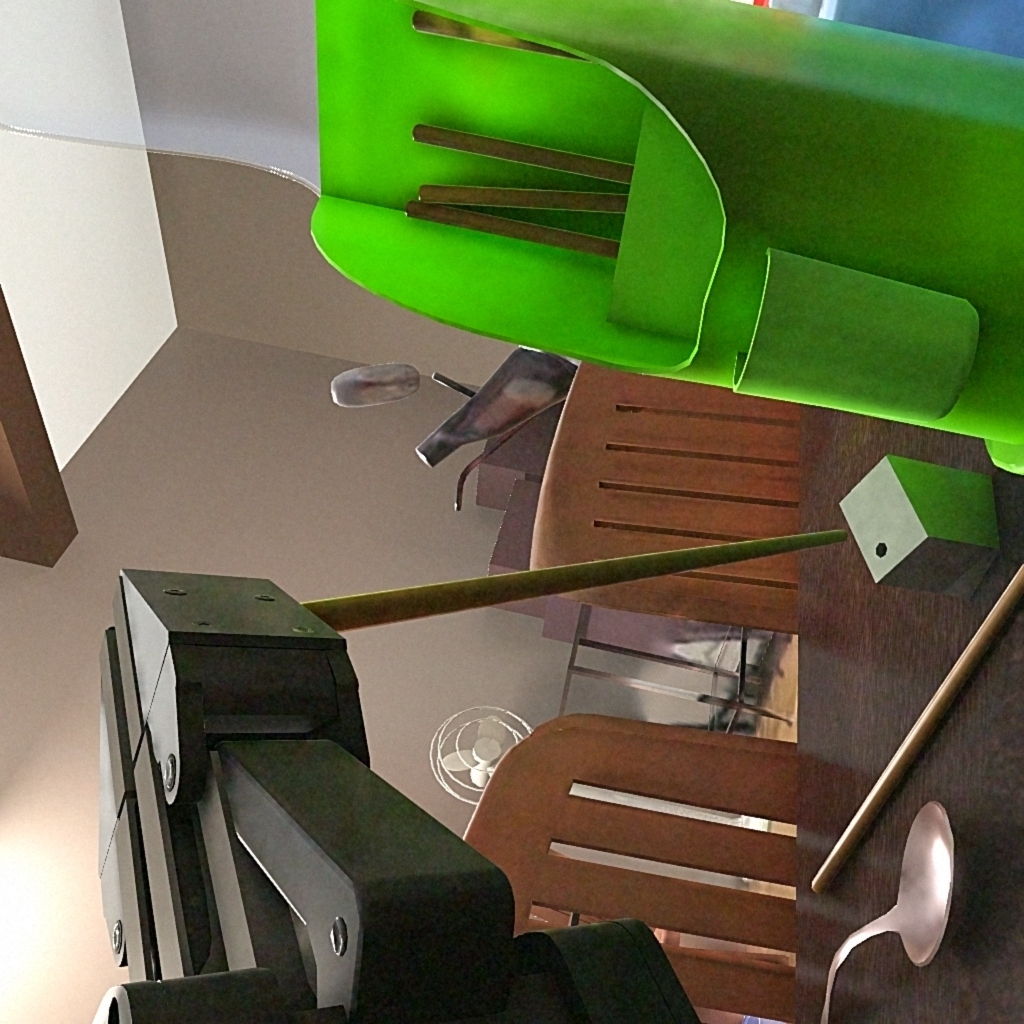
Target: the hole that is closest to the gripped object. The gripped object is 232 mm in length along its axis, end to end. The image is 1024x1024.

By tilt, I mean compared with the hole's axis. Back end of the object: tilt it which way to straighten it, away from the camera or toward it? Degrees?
Away from the camera, 22.2°

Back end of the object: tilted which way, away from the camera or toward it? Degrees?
Toward the camera, 22.2°

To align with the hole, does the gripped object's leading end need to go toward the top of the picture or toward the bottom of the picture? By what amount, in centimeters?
0.26 cm down

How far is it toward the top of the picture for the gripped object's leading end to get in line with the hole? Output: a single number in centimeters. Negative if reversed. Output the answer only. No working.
-0.26

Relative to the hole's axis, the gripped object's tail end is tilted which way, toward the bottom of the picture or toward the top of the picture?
down

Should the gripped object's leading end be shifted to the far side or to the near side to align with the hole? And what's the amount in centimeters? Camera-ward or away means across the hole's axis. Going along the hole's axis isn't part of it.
0.63 cm to the far side

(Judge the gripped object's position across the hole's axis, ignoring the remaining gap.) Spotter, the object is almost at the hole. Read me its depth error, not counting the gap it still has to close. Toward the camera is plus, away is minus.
+6.3 mm
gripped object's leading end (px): x=841, y=535
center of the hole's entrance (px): x=881, y=549
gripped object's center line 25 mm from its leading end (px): x=804, y=541
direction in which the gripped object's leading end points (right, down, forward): [0.71, -0.06, 0.70]
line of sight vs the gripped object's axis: 27.7 deg
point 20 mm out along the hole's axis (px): x=837, y=542
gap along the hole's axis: 2.43 cm
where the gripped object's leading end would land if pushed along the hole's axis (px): x=895, y=544
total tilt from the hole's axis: 23.8 deg
